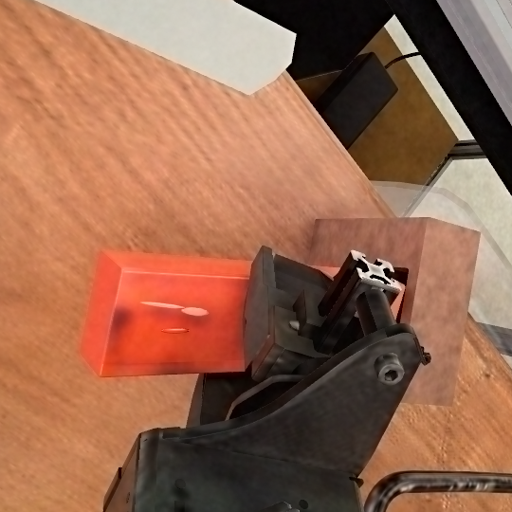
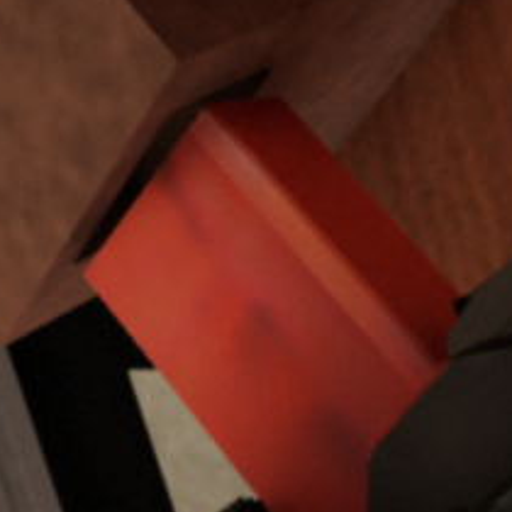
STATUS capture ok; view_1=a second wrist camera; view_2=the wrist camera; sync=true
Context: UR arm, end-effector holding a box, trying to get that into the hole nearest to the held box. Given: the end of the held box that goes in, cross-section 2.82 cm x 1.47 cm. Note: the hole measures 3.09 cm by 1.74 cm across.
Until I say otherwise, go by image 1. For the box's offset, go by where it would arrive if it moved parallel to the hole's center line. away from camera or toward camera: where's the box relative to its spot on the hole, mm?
toward camera, 2.1 mm
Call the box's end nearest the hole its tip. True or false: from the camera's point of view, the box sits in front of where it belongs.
True
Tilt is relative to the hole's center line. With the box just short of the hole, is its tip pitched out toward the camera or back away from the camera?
Back away from the camera
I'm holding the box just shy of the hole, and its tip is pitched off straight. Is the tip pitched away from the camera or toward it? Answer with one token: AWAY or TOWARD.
AWAY
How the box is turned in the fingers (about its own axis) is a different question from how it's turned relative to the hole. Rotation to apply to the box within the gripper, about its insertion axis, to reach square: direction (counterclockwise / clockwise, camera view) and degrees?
clockwise, 20°
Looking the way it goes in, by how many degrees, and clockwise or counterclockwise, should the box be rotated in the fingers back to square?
It should be rotated 20° clockwise back to square.
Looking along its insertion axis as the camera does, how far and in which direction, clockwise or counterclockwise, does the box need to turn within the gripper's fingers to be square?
It needs to turn 20° clockwise in the fingers.
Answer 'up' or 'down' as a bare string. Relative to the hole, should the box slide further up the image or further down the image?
up
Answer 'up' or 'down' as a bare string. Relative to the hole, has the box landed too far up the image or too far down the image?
down
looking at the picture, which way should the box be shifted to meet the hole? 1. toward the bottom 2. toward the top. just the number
2
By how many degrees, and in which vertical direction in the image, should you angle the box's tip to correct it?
5° down
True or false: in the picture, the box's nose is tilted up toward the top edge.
True
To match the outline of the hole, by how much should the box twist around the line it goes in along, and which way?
Anticlockwise, 16°.
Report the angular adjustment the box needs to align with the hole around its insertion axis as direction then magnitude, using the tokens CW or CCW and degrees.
CCW 16
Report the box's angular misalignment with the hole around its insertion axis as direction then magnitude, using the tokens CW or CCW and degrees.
CW 16
